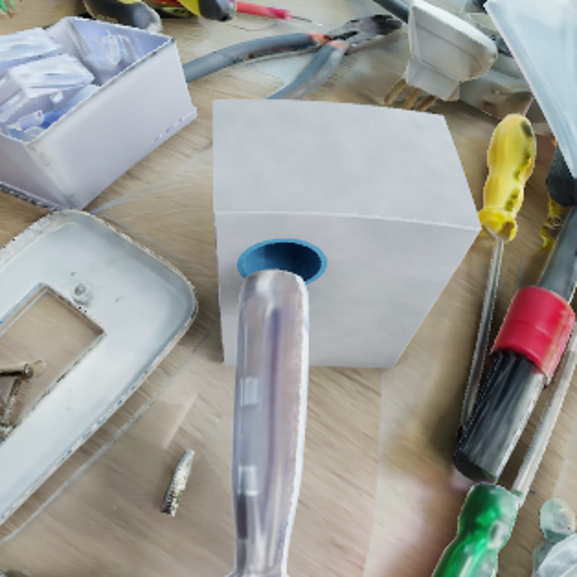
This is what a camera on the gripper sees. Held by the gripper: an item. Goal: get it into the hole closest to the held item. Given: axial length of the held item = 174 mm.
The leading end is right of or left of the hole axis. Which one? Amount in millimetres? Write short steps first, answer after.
Leading end at [274, 277], hole at [282, 265]
Gap along the axis ≈ 3.6 mm
Pushed straight in, it lands at [273, 265]
Its miss has a component of 8.6 px left
Scale that way ≈ 4.02 px/mm
Offset = 8.6 / 4.02 = 2.1 mm
Answer: 2.1 mm left

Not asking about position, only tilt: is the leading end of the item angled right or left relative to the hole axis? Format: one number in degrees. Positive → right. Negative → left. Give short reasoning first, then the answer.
Leading end at [274, 277]
50 mm back along its center line: [266, 476]
If it were straight, that would be at [284, 471]
The difference has a component of 19.0 px left
At about 4.42 px/mm, that's 19.0 / 4.42 = 4.3 mm
Its rear end leans asin(4.3 / 50) = 5° that way, so its leading end points right
Answer: 5

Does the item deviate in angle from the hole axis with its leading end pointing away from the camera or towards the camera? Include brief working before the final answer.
If it were straight, the item would be seen about 56° from end-on
It's seen about 67° from end-on
Its rear end leans 67 - 56 = 11° away from the camera, so its leading end points towards the camera
Answer: towards
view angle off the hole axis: 55°
